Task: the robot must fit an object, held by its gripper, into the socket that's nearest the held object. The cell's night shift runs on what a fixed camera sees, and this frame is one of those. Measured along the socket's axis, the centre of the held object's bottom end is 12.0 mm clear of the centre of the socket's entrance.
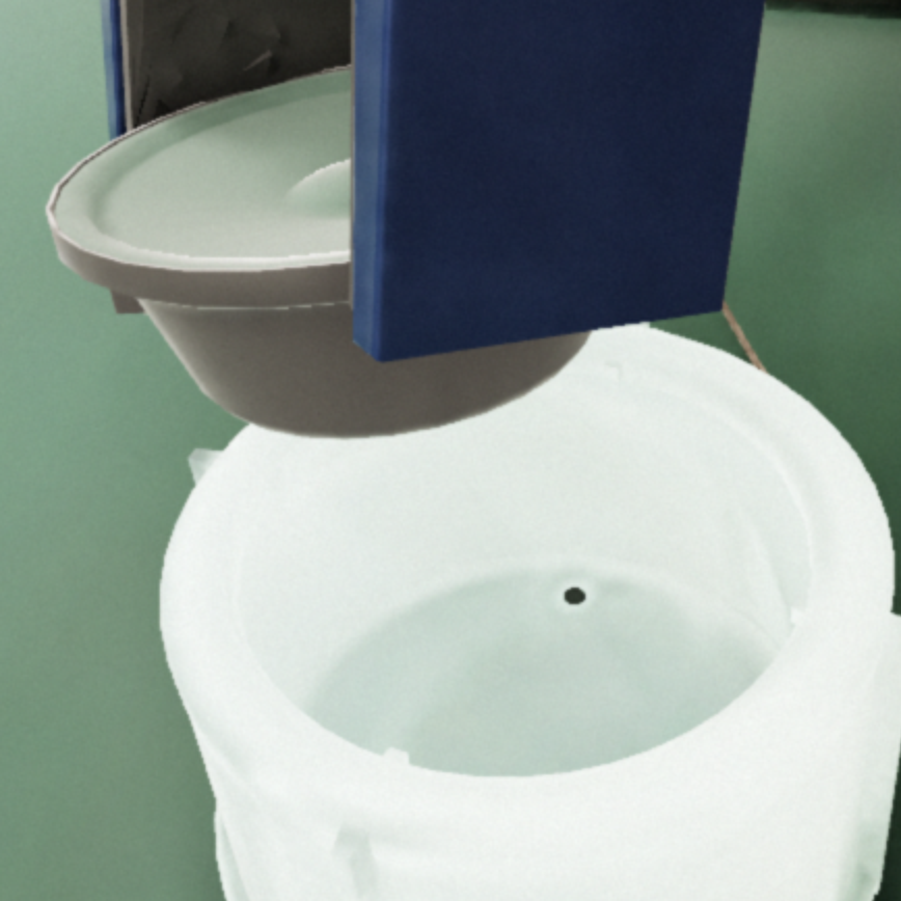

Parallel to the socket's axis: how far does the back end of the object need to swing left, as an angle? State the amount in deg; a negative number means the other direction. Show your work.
Leading end at (401, 355)
10 mm back along its center line: (382, 250)
If it were straight, that would be at (386, 261)
The difference has a component of 3.2 px left
At about 11.97 px/mm, that's 3.2 / 11.97 = 0.3 mm
Its back end leans asin(0.3 / 10) = 2° that way, so its leading end points right
Answer: -2
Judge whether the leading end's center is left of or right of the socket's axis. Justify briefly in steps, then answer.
Leading end at (401, 355), socket at (518, 530)
Gap along the axis ≈ 12.0 mm
Pushed straight in, it lands at (417, 457)
Its miss has a component of 90.3 px left
Scale that way ≈ 11.17 px/mm
Offset = 90.3 / 11.17 = 8.1 mm
Answer: Left
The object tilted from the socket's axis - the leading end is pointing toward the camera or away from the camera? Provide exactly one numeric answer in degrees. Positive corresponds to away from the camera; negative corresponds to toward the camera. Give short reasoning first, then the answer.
If it were straight, the object would be seen about 52° from end-on
It's seen about 64° from end-on
Its back end leans 64 - 52 = 12° away from the camera, so its leading end points toward the camera
Answer: -12
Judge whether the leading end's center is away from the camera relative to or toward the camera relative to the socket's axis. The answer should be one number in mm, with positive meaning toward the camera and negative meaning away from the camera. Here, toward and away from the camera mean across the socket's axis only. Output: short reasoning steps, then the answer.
Leading end at (401, 355), socket at (518, 530)
Gap along the axis ≈ 12.0 mm
Pushed straight in, it lands at (417, 457)
Its miss has a component of 86.0 px away from the camera
Scale that way ≈ 7.69 px/mm
Offset = 86.0 / 7.69 = 11.2 mm
Answer: -11.2
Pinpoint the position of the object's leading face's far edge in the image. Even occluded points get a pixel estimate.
(397, 281)
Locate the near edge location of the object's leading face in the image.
(406, 449)
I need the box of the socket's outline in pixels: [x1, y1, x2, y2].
[232, 352, 813, 771]
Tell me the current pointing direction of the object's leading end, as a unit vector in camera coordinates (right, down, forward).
[0.14, 0.88, 0.45]
